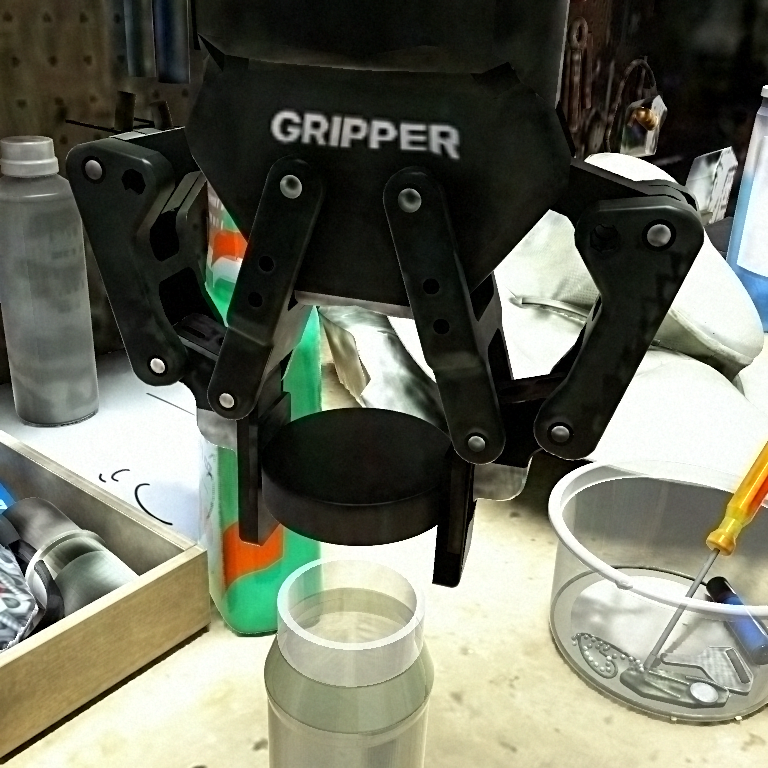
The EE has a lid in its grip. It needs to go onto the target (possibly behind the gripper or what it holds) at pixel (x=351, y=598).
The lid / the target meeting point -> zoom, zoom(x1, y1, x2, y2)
zoom(140, 390, 490, 740)
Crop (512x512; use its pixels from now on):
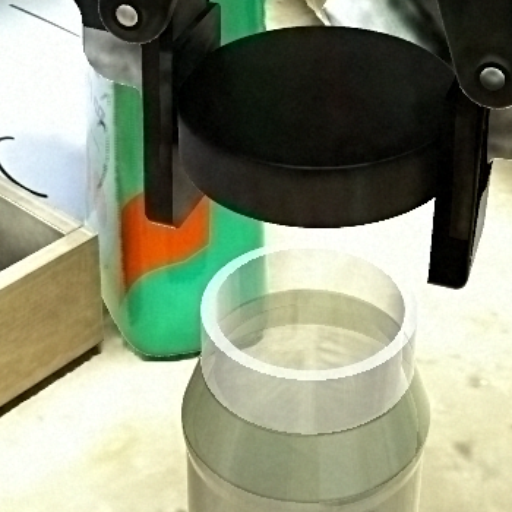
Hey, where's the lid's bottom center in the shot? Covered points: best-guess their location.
(321, 144)
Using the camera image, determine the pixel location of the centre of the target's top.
(309, 305)
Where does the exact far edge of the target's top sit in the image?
(312, 240)
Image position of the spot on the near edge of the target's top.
(307, 381)
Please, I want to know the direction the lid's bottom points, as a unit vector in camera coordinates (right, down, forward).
[-0.02, 0.90, 0.43]
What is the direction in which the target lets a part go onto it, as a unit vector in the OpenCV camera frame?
[-0.04, 0.91, 0.41]
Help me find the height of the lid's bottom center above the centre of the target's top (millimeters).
33.1
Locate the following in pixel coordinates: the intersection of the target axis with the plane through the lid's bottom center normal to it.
(315, 151)
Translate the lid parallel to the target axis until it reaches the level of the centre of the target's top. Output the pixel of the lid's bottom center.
(316, 296)
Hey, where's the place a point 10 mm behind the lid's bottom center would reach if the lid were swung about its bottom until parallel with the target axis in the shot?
(323, 95)
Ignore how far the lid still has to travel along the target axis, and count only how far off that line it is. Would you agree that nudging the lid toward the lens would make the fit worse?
No
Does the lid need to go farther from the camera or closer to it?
Closer to the camera, by 2.5 mm.
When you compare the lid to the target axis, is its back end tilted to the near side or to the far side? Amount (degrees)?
1° to the near side
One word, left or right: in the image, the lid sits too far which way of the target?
right
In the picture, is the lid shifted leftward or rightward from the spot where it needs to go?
It's shifted rightward.
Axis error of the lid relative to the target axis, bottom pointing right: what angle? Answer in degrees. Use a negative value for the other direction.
1
